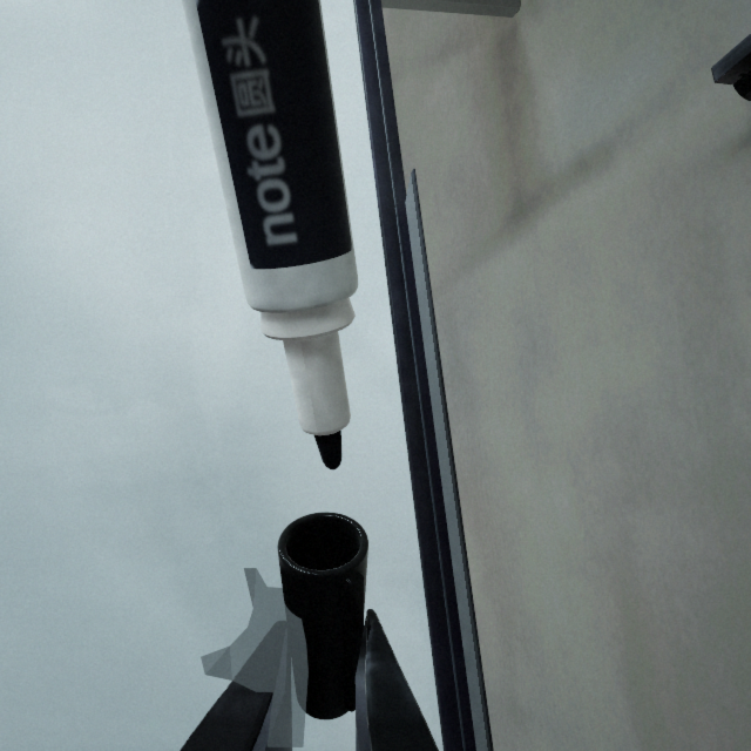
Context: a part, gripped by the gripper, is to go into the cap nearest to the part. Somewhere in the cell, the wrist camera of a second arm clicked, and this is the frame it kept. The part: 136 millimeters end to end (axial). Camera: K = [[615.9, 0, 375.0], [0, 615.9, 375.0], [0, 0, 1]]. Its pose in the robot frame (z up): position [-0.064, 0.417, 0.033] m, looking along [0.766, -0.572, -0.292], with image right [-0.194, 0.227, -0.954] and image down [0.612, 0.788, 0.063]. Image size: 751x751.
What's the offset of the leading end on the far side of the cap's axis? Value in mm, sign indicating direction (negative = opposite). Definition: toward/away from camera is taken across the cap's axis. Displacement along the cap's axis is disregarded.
0
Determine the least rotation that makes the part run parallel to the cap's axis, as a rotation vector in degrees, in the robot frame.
[2, -6, -8]
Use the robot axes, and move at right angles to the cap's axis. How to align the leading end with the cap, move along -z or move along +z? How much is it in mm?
2 mm +z
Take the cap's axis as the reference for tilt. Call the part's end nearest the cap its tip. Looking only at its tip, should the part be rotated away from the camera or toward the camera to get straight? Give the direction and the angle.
Away from the camera, 6°
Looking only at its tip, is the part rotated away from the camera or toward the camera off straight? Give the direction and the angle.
Toward the camera, 6°
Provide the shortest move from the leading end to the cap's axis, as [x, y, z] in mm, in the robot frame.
[0.1, 0.1, 1.9]
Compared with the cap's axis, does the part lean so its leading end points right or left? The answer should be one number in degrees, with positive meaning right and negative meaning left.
8
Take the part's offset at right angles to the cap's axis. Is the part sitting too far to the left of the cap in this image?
No
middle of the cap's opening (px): (323, 541)
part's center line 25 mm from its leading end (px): (305, 306)
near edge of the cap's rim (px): (323, 568)
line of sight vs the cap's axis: 47°
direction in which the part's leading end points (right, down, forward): [0.12, 0.92, 0.38]
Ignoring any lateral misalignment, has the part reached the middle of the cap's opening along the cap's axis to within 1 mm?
no
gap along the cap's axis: 14 mm
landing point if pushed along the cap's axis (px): (334, 538)
